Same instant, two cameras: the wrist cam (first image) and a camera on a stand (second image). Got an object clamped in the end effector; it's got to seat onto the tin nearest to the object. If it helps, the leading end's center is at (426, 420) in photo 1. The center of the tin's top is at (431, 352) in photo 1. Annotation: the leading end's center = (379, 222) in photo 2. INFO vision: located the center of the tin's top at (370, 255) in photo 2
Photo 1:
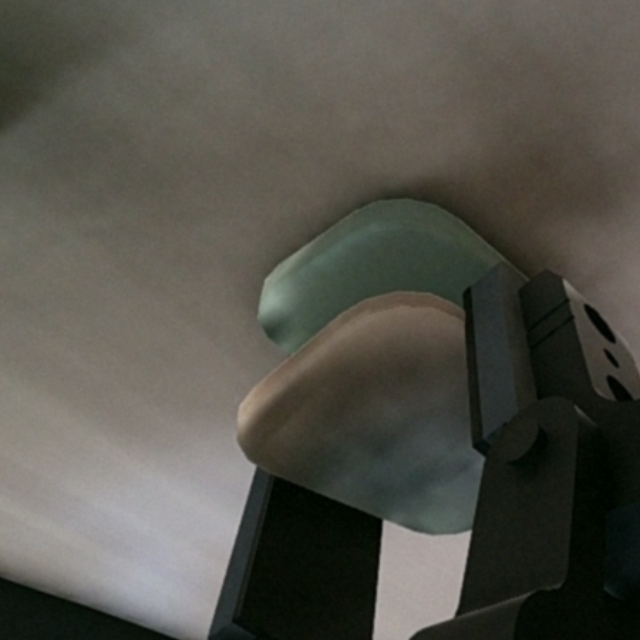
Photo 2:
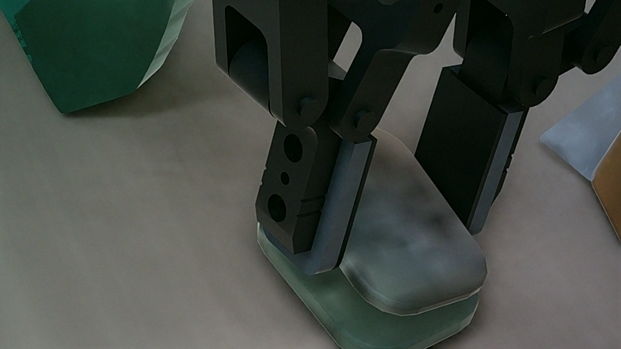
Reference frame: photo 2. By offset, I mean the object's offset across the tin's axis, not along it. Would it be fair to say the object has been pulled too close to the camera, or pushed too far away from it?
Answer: pulled
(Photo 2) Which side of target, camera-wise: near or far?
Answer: Near.
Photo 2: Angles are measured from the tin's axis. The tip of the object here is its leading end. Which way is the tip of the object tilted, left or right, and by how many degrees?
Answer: Left, 14 degrees
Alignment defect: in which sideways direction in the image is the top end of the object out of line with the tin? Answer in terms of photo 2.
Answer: Right
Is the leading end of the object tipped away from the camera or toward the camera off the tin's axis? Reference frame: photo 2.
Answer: toward
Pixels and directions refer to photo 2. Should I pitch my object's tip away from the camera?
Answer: Yes.
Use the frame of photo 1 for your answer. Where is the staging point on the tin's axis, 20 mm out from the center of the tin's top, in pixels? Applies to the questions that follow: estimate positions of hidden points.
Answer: (423, 457)
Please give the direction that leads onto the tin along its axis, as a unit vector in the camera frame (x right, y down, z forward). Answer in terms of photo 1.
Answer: [0.06, -0.74, 0.66]
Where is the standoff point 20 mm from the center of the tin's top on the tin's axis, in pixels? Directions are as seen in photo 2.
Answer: (384, 200)
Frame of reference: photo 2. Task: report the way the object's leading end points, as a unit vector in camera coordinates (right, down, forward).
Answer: [-0.40, 0.65, 0.64]
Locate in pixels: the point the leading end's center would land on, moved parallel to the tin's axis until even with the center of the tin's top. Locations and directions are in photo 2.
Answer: (370, 257)
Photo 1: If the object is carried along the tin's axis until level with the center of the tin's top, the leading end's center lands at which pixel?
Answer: (431, 355)
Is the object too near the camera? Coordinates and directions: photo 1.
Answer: No
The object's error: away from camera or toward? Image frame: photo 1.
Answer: Away from the camera.
